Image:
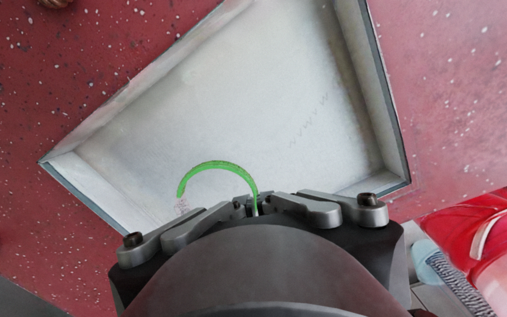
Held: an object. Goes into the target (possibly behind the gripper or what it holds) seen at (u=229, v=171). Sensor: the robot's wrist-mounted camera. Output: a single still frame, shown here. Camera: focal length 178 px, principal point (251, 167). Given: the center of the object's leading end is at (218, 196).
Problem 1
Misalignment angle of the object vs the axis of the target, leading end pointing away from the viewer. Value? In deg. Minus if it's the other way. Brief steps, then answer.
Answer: Leading end at (218, 196)
10 mm back along its center line: (216, 202)
If it were straight, that would be at (216, 202)
The difference has a component of 0.8 px toward the viewer
At about 0.88 px/mm, that's 0.8 / 0.88 = 0.9 mm
Its rear end leans asin(0.9 / 10) = 5° that way, so its leading end points away from the viewer
Final answer: 5

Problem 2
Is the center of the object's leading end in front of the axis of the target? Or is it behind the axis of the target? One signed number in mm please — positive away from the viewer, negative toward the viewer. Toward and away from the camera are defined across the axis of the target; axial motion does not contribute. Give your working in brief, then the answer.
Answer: Leading end at (218, 196), target at (229, 171)
Gap along the axis ≈ 8.9 mm
Pushed straight in, it lands at (219, 191)
Its miss has a component of 21.9 px away from the viewer
Scale that way ≈ 0.87 px/mm
Offset = 21.9 / 0.87 = 25.2 mm
Final answer: 25.2

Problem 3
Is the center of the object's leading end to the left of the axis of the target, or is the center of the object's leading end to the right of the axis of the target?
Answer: Left

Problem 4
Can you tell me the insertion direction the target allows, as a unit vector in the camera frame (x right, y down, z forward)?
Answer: [0.00, -0.43, 0.90]

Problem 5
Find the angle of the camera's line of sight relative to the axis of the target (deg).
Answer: 27 deg

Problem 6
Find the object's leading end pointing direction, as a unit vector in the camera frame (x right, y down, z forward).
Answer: [-0.05, -0.35, 0.94]

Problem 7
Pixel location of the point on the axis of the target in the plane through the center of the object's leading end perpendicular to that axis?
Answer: (228, 175)
